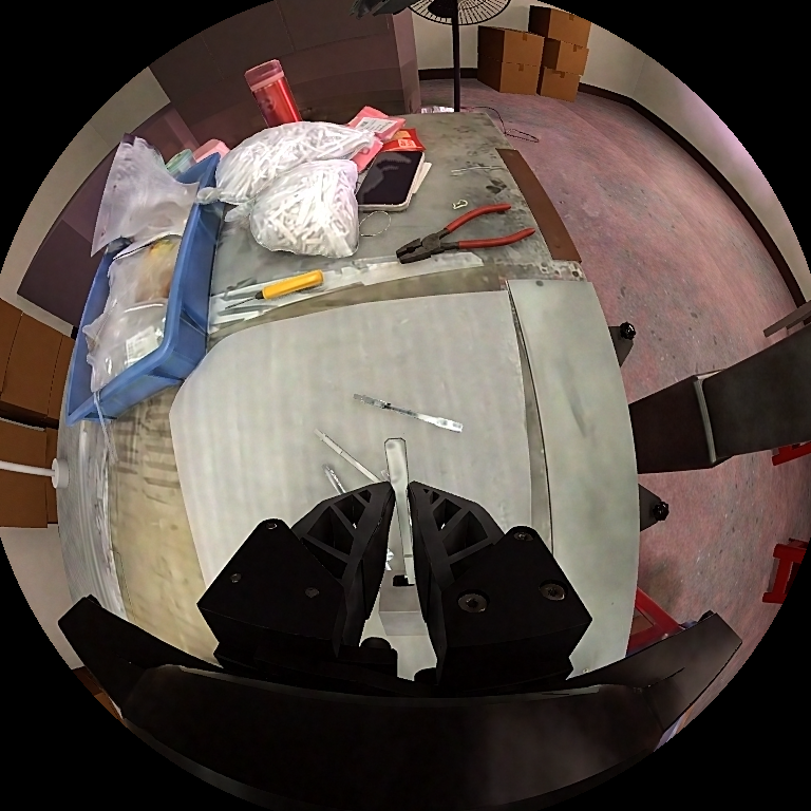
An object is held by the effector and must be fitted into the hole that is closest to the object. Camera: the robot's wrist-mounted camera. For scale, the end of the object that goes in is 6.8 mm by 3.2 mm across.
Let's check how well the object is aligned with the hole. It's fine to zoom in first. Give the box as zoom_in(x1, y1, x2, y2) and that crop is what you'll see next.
zoom_in(370, 510, 480, 620)
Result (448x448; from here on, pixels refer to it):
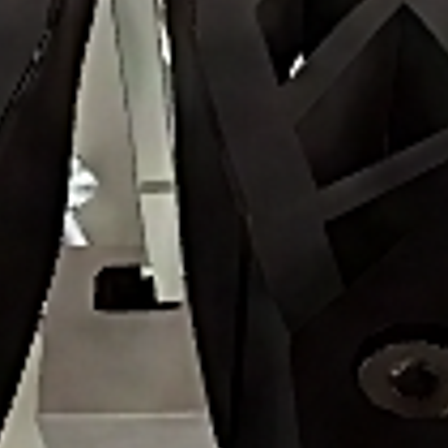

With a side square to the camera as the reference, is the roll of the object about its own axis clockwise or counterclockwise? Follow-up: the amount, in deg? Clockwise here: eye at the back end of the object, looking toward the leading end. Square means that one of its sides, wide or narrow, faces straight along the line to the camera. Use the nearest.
Unclear from this view: probably between 11 deg clockwise and 18 deg counterclockwise. I'd look again from closer, or from another side.

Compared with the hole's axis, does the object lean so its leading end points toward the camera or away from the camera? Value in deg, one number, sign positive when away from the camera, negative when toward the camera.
+6

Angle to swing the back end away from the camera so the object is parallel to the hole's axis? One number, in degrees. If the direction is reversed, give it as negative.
+6

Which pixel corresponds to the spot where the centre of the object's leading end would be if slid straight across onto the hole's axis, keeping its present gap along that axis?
(133, 267)

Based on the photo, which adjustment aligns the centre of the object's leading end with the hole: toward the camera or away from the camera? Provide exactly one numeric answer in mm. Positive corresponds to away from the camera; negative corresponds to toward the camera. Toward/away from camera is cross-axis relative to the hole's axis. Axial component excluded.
+5.9

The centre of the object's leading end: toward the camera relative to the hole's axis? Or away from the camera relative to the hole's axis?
toward

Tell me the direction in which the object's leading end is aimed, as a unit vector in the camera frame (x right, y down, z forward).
[0.07, 0.89, 0.46]

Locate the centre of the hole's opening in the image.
(137, 288)

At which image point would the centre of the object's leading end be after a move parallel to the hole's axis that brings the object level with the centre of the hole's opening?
(173, 313)

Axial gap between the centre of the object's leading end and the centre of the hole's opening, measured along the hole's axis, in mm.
5.6 mm

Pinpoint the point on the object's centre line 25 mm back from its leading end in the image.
(159, 207)

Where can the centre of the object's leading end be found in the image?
(170, 293)

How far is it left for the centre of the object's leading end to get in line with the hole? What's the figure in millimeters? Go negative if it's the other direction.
+4.7

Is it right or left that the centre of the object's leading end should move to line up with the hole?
left

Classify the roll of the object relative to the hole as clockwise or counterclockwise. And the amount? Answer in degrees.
Unclear from this view: probably between 21 deg clockwise and 9 deg counterclockwise. A closer look or another angle would help.
